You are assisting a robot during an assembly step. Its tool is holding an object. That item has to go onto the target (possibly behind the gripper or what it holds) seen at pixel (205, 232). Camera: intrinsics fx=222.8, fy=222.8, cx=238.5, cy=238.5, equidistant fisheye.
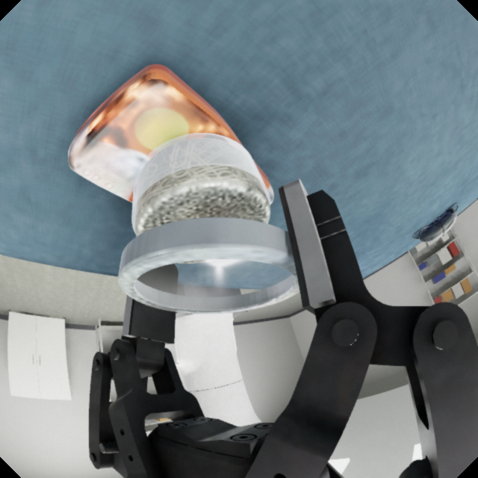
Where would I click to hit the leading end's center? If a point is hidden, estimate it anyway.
(214, 272)

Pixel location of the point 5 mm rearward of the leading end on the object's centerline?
(214, 286)

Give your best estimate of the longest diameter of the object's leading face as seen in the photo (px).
184 px

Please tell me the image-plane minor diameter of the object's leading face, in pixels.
81 px

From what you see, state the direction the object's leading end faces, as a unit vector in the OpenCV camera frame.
[-0.08, -0.85, 0.52]

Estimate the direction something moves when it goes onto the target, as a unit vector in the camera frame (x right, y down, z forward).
[-0.26, -0.83, 0.50]

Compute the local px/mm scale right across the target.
2.5

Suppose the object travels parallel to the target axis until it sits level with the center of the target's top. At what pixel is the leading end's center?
(203, 226)

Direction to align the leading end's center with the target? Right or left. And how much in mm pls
Right, 0.2 mm

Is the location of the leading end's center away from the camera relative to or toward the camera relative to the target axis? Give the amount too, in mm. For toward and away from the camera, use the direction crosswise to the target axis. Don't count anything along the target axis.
Toward, 4.9 mm

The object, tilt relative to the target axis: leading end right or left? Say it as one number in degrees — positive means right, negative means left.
10.2

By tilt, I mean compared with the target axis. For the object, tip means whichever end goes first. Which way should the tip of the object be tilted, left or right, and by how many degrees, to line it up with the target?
Left, 10.2 degrees
